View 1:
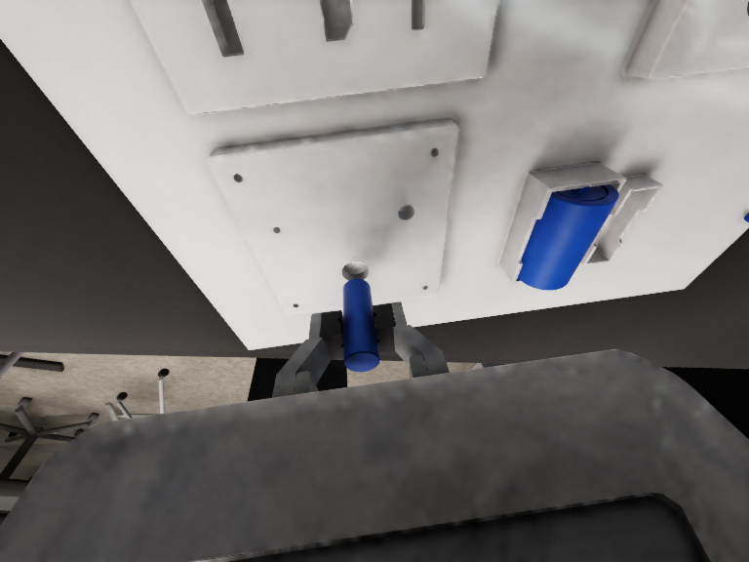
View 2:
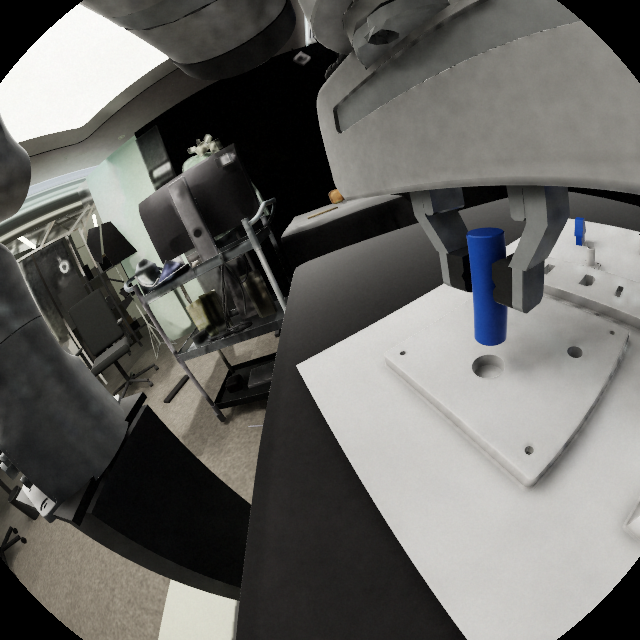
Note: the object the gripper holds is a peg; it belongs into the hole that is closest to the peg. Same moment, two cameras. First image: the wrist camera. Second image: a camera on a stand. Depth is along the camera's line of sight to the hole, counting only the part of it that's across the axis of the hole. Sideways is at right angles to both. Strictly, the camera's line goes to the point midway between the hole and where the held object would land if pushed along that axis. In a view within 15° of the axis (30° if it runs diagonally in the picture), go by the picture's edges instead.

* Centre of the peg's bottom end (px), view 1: [356, 288]
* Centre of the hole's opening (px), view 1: [355, 272]
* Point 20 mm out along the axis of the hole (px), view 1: [357, 295]
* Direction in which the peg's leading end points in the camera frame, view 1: [-0.10, -0.65, 0.75]
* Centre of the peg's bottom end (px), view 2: [490, 336]
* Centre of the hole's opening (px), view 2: [488, 365]
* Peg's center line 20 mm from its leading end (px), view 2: [490, 297]
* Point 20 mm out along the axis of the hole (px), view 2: [487, 333]
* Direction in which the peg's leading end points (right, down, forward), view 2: [0.30, 0.86, 0.41]
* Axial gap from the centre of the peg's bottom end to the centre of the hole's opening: 16.6 mm
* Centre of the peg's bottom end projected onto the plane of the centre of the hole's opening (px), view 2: [490, 363]
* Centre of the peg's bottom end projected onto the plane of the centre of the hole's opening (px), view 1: [355, 269]
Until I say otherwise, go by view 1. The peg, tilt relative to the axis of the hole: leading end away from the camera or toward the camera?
Away
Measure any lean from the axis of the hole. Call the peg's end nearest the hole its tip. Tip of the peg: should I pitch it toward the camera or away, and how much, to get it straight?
Toward, 4.0°
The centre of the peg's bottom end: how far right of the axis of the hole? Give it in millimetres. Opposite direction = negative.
-0.4
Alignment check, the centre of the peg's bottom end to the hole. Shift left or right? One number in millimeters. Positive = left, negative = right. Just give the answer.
-0.4
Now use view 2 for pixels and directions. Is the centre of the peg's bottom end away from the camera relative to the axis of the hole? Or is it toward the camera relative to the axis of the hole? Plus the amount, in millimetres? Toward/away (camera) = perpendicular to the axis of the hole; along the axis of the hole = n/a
Away, 1.8 mm
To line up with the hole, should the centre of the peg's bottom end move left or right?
Left
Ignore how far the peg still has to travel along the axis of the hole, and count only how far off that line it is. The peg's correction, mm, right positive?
-1.2 mm
